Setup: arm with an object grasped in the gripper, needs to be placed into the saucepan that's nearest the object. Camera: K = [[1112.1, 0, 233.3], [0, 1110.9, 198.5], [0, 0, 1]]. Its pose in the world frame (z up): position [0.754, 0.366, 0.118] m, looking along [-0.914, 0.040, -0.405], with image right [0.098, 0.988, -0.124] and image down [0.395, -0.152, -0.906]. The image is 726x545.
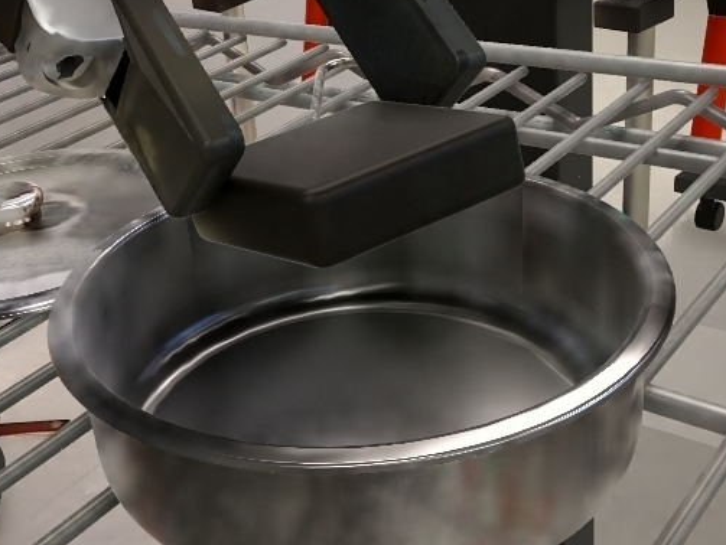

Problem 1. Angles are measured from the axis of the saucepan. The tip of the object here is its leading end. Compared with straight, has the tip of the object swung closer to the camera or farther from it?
closer
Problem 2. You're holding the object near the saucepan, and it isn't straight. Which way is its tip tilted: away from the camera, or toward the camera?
toward
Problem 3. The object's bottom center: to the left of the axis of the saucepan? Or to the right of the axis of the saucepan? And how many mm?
3.1 mm right
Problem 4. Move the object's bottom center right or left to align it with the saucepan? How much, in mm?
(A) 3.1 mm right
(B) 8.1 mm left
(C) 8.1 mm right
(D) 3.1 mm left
D
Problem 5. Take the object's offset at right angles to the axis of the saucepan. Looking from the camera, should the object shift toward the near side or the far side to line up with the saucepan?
Near side
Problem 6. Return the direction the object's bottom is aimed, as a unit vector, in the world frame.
[0.11, 0.02, -0.99]
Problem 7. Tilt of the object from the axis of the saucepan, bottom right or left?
right
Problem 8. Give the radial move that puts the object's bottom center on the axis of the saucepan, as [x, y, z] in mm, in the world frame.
[12.0, -5.1, 0.0]
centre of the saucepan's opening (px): [349, 273]
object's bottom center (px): [362, 216]
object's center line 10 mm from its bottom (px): [356, 160]
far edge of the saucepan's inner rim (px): [341, 165]
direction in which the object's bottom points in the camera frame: [0.15, 0.94, 0.30]
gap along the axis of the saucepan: 4.1 mm
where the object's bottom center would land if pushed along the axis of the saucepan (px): [364, 237]
